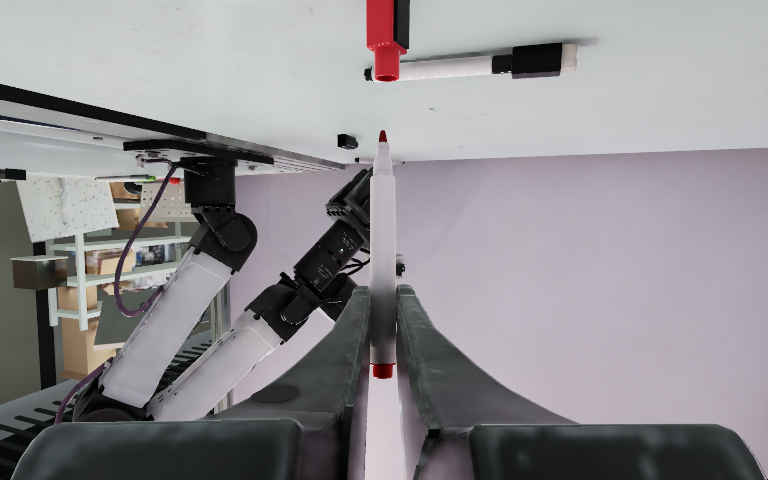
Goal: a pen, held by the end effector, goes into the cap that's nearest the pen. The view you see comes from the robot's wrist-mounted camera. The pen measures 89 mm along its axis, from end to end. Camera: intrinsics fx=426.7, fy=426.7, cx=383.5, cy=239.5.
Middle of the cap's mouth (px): [387, 78]
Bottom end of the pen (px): [382, 130]
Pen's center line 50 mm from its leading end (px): [383, 263]
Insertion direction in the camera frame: [0.00, -1.00, -0.07]
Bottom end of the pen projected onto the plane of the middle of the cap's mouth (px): [382, 78]
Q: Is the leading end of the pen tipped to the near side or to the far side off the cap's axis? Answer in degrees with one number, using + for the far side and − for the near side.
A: 12.6
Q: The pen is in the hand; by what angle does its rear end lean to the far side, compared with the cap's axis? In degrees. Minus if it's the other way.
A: -12.6
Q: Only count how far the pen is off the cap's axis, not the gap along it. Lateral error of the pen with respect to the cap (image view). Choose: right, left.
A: Left
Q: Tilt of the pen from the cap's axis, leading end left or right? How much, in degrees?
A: Left, 0.3 degrees
